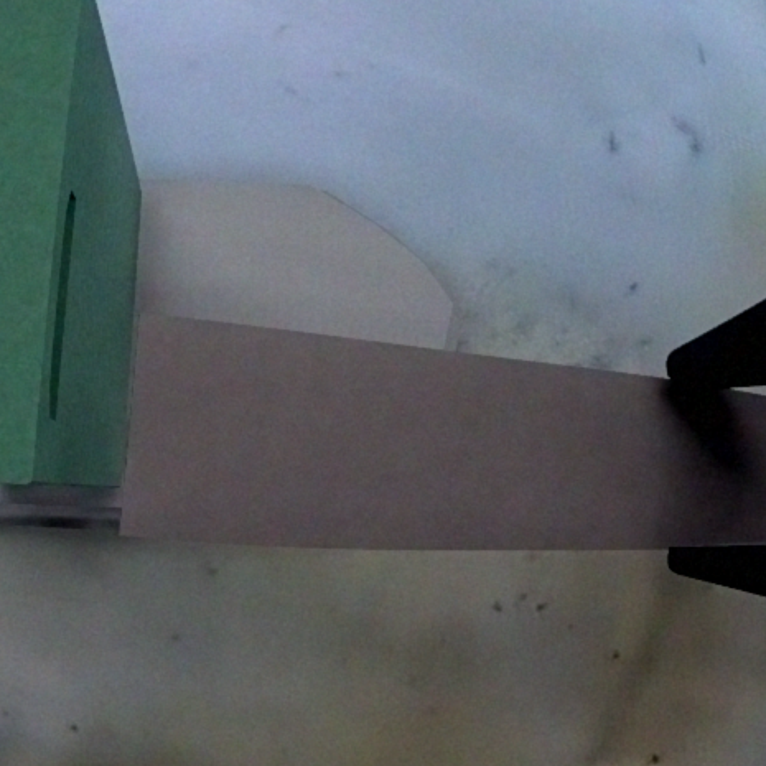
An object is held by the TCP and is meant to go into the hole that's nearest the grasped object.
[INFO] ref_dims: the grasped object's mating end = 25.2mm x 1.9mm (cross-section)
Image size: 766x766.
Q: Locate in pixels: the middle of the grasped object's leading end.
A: (129, 422)

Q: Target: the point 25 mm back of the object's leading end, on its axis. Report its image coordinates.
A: (343, 440)

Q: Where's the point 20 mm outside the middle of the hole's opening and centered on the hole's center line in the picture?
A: (232, 306)

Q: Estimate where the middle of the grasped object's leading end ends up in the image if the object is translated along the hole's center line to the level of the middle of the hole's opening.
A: (49, 417)

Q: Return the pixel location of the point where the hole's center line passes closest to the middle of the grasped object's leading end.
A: (138, 302)

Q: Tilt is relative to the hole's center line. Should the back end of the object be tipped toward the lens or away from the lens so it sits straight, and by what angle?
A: Toward the lens, 8°

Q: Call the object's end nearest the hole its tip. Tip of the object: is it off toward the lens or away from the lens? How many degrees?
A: Toward the lens, 8°

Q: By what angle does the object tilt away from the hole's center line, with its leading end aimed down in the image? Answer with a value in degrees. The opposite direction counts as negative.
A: -3

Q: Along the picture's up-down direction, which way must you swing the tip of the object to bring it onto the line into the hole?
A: Downward

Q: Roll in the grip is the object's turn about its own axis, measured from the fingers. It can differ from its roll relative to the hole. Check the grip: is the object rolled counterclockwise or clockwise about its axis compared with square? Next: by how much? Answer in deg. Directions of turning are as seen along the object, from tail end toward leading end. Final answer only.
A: 1° counterclockwise

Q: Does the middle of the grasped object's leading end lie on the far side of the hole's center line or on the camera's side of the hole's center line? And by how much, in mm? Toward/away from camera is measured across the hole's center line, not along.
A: 3.4 mm to the camera's side
